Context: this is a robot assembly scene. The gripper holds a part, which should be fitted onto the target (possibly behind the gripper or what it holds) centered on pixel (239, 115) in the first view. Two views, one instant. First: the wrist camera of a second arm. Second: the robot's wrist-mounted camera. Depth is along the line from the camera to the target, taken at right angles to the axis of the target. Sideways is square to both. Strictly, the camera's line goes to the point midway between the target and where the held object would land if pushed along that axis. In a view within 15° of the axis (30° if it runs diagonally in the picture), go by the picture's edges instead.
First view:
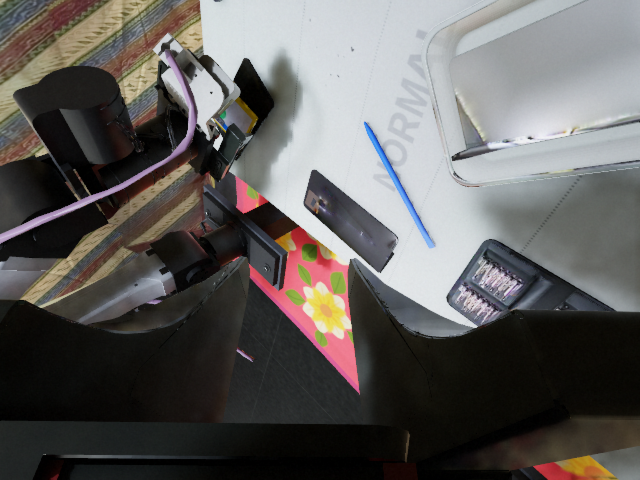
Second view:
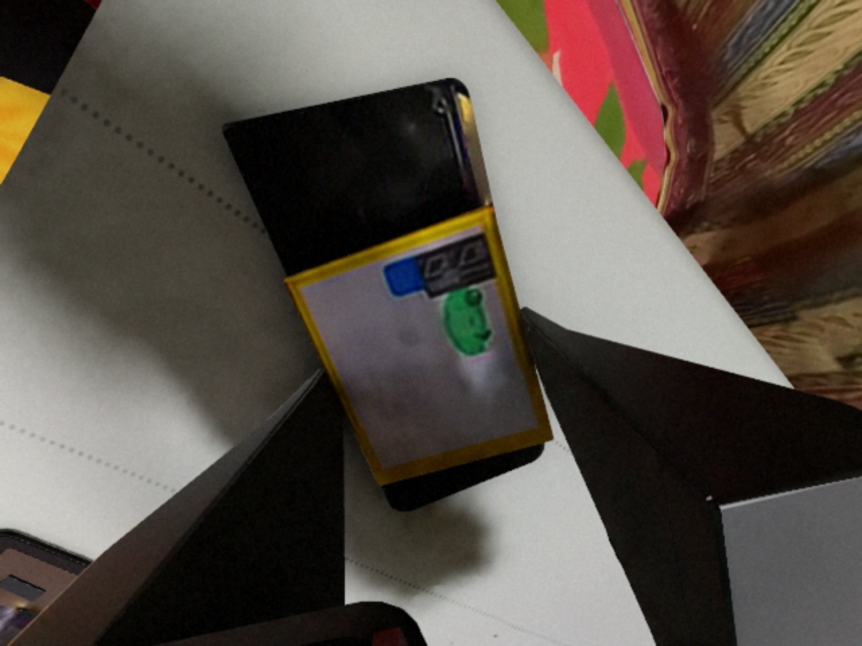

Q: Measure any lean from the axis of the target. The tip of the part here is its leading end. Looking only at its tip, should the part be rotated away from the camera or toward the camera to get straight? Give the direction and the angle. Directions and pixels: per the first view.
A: Toward the camera, 2.4°
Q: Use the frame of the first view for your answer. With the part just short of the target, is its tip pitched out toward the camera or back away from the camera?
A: Back away from the camera
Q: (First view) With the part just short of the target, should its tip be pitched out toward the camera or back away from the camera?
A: Out toward the camera
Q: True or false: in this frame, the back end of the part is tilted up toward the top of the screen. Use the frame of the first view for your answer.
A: False
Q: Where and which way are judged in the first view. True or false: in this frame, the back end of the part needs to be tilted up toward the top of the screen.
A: True
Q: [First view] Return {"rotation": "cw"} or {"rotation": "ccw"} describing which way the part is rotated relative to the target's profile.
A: {"rotation": "ccw"}
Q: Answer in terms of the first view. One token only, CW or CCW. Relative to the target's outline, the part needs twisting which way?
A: CW
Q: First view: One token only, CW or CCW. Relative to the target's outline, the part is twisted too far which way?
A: CCW
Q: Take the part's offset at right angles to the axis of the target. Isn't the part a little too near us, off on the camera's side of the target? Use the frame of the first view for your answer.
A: Yes
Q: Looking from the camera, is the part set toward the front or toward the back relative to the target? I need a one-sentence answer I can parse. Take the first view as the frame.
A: It is set toward the front.
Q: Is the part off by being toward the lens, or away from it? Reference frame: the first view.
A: Toward the lens, 5.5 mm.
